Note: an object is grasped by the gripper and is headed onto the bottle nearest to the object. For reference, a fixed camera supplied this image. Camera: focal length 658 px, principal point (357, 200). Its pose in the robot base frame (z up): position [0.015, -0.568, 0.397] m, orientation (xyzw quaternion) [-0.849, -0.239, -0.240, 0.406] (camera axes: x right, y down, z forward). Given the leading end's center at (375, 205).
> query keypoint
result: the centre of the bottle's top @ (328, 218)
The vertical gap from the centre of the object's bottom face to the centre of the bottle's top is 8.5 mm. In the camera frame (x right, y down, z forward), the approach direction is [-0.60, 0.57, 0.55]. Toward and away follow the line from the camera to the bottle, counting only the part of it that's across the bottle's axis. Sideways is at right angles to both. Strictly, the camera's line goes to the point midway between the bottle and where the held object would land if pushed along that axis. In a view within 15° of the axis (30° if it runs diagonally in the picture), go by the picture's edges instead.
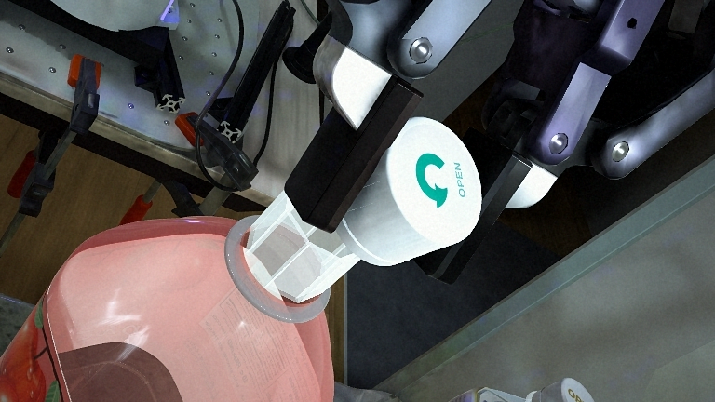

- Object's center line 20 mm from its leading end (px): (429, 181)
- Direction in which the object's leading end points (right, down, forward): [-0.60, 0.27, 0.75]
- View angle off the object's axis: 43 degrees
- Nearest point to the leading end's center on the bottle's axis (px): (348, 199)
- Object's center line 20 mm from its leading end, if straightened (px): (427, 157)
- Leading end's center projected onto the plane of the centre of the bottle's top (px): (355, 223)

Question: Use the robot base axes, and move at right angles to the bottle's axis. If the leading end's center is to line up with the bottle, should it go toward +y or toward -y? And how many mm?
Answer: -y, 5.3 mm

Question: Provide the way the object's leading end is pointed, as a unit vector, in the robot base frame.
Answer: [-0.14, 0.32, -0.94]

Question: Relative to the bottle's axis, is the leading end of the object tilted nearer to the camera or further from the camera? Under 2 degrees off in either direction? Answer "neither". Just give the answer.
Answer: Further

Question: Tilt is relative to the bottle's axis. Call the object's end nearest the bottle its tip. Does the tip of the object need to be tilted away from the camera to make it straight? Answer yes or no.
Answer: no

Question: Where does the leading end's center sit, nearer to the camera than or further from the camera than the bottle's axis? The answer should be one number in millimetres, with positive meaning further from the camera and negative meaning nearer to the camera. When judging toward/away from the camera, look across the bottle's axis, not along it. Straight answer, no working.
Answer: +7.0

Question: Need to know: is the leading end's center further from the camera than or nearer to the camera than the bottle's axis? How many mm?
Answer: Further, 7.0 mm

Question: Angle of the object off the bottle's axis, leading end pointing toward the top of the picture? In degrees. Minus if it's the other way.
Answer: +13

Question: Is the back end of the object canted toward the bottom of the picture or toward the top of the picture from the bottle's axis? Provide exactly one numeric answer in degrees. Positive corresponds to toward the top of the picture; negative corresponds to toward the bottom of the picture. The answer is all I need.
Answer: -13

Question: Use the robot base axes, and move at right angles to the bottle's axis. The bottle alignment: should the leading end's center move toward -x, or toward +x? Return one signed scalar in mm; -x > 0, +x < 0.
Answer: +7.5

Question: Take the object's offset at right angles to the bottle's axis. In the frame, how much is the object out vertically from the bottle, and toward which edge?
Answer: 5.8 mm, toward the bottom edge

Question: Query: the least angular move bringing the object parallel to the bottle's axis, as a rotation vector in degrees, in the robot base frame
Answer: [-19, -8, 0]
